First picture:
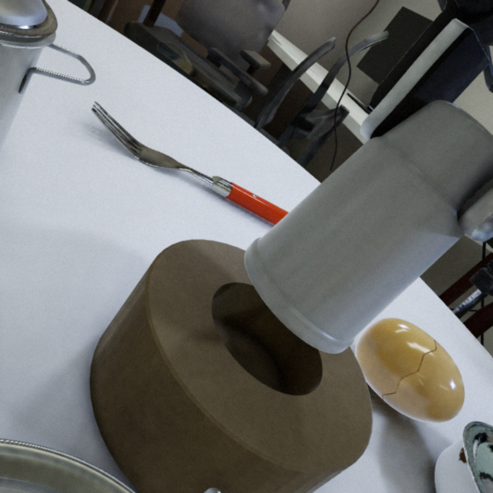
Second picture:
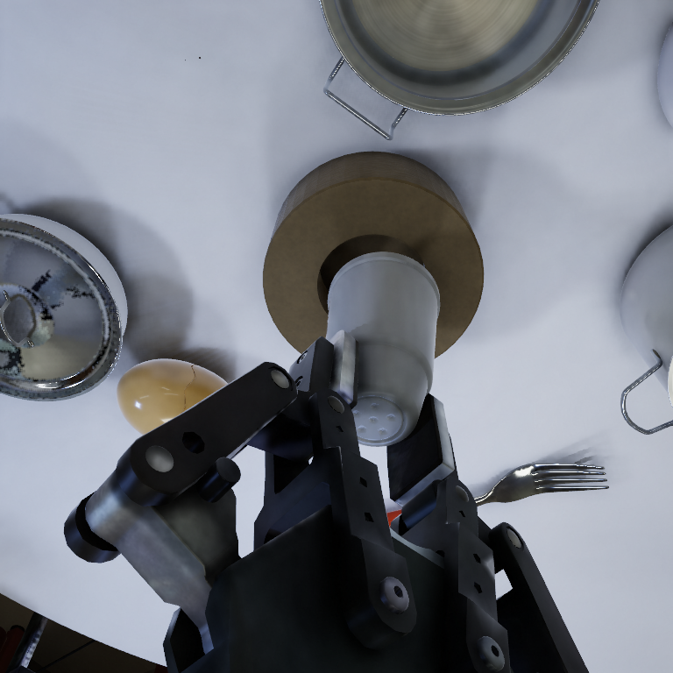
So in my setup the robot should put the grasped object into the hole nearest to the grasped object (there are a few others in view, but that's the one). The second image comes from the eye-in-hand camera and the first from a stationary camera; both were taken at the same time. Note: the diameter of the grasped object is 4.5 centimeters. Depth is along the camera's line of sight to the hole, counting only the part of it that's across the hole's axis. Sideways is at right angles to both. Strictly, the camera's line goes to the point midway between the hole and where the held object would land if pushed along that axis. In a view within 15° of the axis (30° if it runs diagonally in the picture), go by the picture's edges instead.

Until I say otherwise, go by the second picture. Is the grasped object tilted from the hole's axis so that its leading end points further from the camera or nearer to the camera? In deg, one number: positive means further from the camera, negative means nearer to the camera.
-5

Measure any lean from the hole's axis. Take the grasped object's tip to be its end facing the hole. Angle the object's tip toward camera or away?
away

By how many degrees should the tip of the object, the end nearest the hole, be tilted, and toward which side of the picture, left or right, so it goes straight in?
6° to the left

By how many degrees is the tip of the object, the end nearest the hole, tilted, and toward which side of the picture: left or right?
6° to the right
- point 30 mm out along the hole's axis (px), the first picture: [323, 277]
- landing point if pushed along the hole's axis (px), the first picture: [259, 334]
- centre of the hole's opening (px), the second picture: [372, 286]
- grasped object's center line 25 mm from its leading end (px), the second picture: [380, 335]

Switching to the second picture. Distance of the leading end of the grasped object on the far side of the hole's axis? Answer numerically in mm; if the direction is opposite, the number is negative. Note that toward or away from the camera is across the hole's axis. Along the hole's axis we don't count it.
-3.7
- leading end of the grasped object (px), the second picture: [383, 299]
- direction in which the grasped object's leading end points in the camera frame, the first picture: [-0.65, 0.68, 0.34]
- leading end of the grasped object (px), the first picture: [294, 298]
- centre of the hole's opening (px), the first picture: [269, 333]
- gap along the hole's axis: 19.8 mm
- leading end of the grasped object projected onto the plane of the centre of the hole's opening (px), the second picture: [381, 278]
